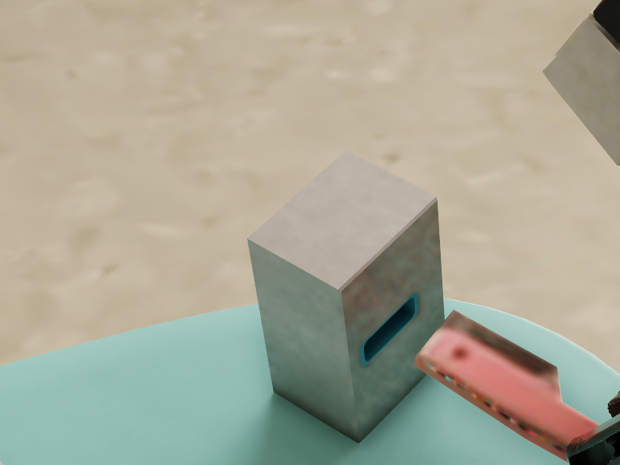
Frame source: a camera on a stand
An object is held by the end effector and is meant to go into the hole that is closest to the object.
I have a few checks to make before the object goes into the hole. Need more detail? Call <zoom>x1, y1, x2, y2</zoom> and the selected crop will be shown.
<zoom>230, 105, 590, 465</zoom>
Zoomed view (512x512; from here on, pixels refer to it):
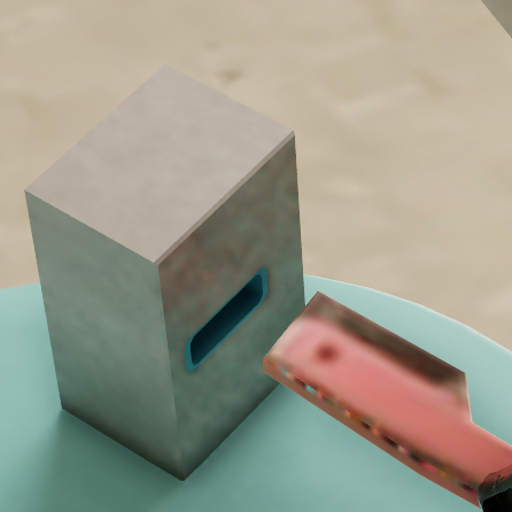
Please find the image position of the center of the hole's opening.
[227, 319]
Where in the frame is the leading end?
[287, 328]
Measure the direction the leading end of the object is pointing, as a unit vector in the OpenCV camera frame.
[-0.78, -0.44, 0.44]
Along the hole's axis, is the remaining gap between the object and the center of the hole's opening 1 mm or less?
No
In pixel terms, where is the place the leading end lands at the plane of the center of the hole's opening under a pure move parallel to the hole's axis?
[257, 311]
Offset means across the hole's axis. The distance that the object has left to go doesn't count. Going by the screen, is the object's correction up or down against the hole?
The correction is down on the screen.
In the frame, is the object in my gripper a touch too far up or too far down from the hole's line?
up
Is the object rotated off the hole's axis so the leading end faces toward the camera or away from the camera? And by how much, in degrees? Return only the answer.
Toward, 3.8 degrees
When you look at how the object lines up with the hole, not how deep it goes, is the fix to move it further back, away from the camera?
No
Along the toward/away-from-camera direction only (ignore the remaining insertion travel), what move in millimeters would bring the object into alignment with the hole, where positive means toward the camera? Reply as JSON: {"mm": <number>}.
{"mm": 9}
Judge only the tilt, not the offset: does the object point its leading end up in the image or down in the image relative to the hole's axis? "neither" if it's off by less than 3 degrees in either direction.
neither
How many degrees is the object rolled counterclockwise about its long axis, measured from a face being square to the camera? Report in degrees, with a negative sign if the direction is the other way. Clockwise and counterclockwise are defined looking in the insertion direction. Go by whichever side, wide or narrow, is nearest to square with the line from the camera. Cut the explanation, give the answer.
-32.1
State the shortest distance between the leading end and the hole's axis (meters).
0.009 m
